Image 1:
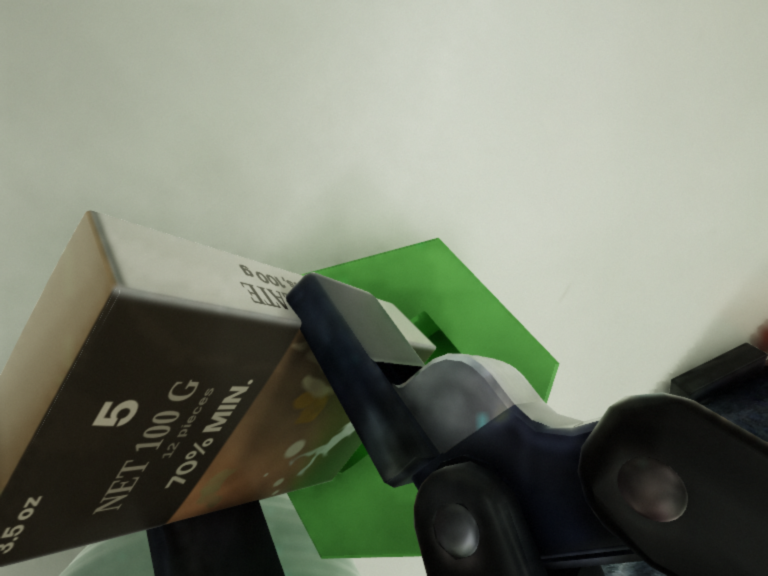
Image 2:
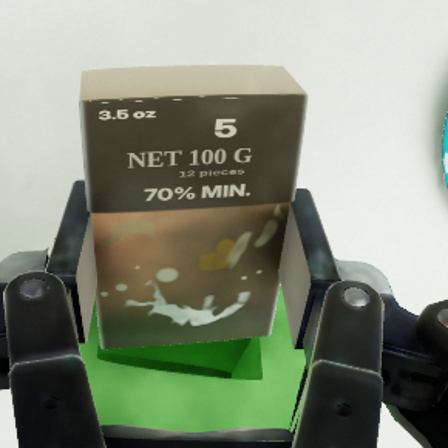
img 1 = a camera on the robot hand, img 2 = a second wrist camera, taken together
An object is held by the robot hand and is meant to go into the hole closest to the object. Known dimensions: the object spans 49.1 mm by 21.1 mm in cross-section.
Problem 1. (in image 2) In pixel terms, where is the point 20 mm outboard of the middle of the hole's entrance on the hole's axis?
[198, 303]
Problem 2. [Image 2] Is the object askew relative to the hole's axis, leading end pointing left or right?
right
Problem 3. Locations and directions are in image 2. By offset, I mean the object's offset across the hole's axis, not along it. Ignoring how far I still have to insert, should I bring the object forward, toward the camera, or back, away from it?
I should bring it forward.
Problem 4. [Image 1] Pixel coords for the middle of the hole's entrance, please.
[381, 391]
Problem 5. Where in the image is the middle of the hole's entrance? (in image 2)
[182, 341]
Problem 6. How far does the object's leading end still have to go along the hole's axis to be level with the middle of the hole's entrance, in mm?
8.9 mm
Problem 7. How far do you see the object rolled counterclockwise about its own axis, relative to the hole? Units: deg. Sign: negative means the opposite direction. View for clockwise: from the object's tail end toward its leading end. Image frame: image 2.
7.5
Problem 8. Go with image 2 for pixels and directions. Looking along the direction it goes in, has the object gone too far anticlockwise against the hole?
Yes
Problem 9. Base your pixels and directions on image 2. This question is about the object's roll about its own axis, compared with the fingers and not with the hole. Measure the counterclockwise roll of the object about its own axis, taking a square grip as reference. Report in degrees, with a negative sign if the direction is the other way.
8.0
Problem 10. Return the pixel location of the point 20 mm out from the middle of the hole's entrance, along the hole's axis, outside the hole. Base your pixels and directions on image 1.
[353, 391]
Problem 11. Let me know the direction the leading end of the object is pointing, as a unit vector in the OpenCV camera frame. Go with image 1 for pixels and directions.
[0.57, 0.20, 0.79]
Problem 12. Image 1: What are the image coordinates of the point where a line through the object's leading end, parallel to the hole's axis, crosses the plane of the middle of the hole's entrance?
[373, 390]
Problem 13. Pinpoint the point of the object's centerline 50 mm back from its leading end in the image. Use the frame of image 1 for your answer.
[191, 390]
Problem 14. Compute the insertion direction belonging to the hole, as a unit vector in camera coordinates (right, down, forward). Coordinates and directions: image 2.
[-0.19, 0.70, 0.69]
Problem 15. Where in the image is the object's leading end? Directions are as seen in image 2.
[182, 319]
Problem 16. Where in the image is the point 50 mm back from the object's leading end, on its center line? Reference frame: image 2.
[188, 172]
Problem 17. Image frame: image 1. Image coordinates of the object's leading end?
[361, 390]
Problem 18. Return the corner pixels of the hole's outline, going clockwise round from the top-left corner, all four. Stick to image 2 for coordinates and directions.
[104, 299], [258, 322], [263, 382], [96, 361]
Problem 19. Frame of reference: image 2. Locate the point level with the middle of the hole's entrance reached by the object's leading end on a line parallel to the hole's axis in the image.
[176, 336]
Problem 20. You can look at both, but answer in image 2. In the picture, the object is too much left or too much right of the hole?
Too much left
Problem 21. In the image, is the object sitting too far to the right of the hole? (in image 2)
No
